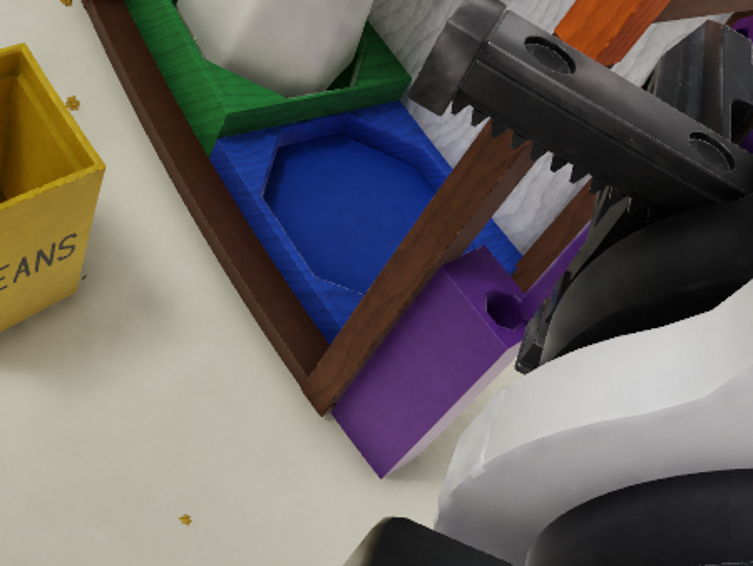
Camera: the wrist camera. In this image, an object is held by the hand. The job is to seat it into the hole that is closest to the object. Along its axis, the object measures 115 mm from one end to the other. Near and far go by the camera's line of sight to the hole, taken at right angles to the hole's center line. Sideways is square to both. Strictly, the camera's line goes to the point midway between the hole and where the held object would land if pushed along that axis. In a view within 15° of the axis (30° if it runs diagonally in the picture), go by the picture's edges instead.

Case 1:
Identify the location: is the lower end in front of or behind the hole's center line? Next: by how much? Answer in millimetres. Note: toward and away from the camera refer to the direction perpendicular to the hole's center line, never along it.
2.8 mm behind
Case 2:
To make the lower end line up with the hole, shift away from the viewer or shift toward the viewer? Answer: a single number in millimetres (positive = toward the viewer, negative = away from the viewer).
2.8
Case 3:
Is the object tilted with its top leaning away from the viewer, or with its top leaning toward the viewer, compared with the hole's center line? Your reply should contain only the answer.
toward
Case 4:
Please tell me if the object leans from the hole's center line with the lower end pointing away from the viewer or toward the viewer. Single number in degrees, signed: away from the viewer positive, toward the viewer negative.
13
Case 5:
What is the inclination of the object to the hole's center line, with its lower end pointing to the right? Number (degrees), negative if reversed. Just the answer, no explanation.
0
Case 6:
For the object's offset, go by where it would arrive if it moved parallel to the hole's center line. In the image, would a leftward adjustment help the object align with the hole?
Yes
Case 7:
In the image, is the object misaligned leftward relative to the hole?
No
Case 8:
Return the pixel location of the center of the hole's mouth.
(506, 308)
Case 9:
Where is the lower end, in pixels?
(531, 312)
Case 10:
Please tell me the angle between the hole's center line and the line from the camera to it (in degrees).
47
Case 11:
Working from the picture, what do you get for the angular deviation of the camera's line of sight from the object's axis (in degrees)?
35
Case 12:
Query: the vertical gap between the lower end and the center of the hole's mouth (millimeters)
2.8
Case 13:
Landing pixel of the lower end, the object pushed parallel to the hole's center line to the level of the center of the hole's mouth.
(526, 317)
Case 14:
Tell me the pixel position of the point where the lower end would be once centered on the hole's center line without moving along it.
(511, 303)
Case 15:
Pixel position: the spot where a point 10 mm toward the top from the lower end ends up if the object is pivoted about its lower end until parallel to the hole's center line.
(550, 292)
